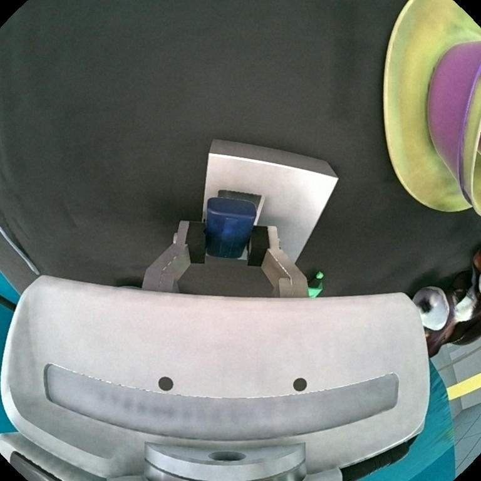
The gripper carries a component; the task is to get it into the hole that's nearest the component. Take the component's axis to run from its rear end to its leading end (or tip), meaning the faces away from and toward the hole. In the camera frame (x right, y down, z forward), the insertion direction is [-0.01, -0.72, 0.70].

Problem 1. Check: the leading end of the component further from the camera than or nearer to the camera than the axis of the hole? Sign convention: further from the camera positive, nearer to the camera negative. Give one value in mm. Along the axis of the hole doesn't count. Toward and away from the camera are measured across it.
-3.4
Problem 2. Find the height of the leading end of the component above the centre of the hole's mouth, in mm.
6.9 mm
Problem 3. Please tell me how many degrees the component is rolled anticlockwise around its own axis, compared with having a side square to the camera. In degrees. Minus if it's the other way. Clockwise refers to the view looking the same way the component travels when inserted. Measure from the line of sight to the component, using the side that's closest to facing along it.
-5
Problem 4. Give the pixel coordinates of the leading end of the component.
(227, 222)
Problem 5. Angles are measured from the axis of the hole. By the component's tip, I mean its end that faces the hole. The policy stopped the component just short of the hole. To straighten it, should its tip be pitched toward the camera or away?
Its tip should be pitched away from the camera.
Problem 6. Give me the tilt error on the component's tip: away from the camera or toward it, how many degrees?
Toward the camera, 5°
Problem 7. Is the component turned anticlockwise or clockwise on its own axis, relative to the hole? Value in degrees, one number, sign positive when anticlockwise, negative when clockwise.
1
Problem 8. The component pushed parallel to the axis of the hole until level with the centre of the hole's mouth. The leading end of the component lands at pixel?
(227, 214)
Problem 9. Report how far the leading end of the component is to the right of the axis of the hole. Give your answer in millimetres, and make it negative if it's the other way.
-5.2
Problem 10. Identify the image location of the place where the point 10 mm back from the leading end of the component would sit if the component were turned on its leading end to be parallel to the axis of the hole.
(226, 234)
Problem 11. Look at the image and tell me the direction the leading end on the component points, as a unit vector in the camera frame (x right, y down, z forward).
[0.00, -0.78, 0.63]
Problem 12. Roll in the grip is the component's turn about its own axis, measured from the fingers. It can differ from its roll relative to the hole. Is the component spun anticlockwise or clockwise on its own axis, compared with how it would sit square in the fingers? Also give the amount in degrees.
clockwise, 3°
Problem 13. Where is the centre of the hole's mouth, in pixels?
(236, 219)
